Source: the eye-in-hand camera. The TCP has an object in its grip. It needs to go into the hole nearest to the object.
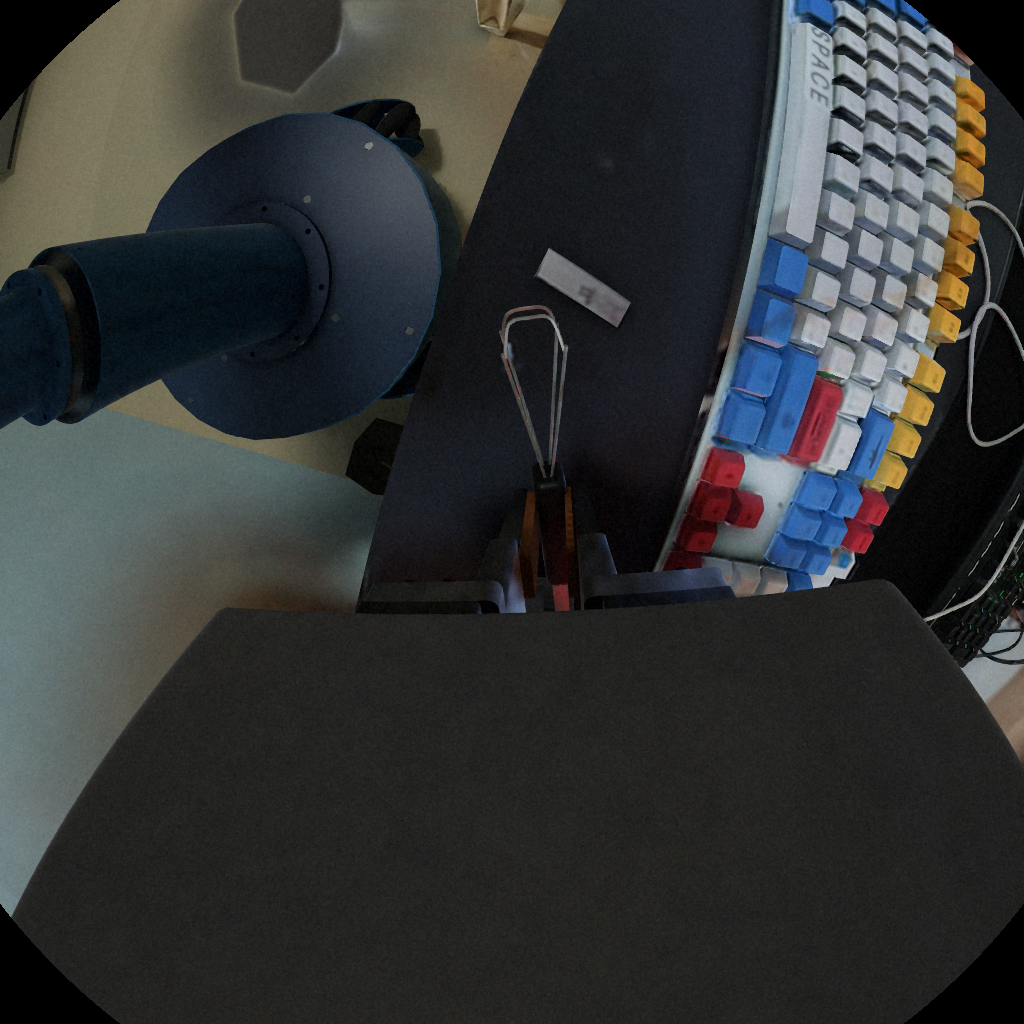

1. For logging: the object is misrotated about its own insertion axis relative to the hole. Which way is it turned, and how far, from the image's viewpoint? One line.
counterclockwise 5 degrees
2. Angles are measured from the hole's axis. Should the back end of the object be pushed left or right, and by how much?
Right, 12°
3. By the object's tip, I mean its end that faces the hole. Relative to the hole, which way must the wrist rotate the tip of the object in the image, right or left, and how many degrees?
Left, 12 degrees
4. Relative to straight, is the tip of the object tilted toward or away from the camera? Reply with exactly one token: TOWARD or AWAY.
AWAY
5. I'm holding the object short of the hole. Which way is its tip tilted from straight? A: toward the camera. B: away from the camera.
B
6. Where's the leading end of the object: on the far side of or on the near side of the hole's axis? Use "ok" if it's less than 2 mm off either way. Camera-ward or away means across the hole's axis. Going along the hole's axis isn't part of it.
ok
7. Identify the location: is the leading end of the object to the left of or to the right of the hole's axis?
Right
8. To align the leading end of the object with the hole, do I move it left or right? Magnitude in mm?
Left, 4 mm
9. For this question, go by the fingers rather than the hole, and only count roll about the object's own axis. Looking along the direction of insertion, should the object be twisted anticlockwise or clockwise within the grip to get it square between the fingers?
clockwise
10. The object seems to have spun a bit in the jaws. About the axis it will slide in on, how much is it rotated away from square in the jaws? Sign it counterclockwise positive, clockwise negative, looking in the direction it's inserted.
6°
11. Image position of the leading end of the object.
(561, 608)
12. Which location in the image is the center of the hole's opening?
(553, 608)
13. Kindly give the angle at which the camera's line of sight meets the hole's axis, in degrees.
33°
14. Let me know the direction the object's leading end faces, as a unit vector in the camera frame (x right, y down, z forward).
[0.14, 0.68, 0.72]
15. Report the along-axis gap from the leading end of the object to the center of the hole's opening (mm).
2 mm
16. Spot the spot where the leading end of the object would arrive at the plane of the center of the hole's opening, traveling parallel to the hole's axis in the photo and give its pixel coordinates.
(560, 611)
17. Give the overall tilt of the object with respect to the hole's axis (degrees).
12°
